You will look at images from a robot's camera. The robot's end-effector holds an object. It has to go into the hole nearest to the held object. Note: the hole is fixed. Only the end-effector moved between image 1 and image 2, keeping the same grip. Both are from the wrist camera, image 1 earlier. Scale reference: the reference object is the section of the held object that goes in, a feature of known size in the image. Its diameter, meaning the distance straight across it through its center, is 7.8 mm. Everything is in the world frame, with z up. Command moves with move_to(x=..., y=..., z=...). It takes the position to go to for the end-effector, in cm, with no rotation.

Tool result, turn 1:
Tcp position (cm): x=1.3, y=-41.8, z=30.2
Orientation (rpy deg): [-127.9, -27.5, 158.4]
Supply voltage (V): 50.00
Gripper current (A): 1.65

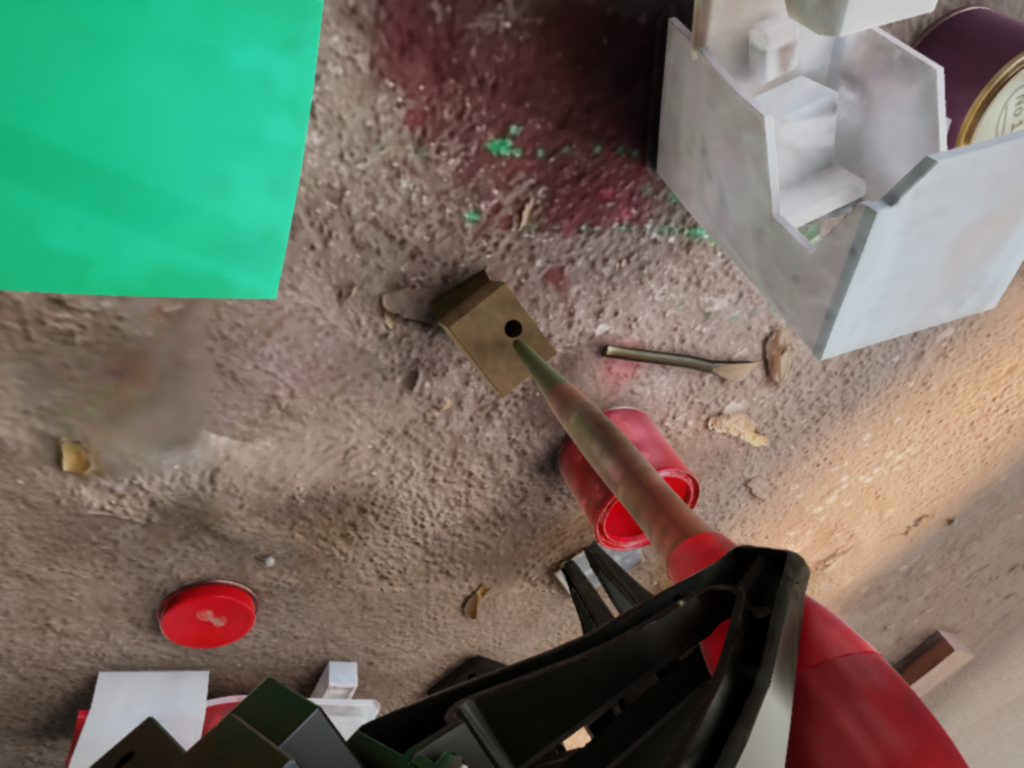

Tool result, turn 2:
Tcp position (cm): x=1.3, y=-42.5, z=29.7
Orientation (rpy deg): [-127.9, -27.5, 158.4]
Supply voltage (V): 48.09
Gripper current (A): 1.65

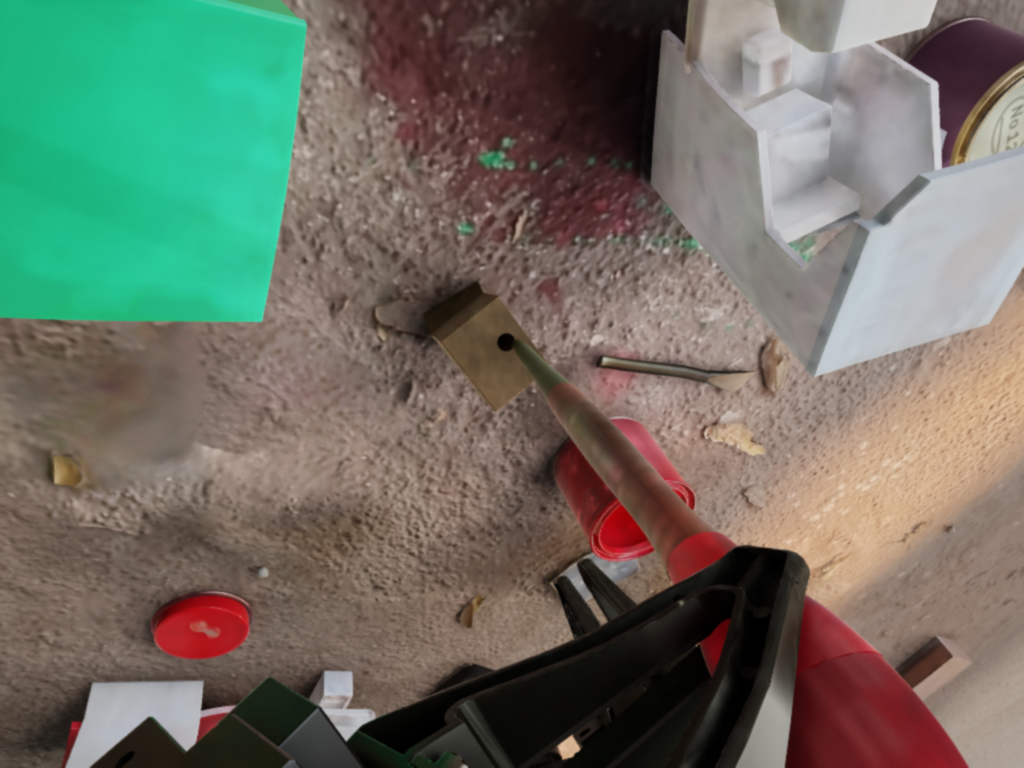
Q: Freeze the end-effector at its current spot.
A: move_to(x=1.3, y=-42.5, z=29.7)
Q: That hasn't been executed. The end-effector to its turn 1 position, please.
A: move_to(x=1.3, y=-41.8, z=30.2)
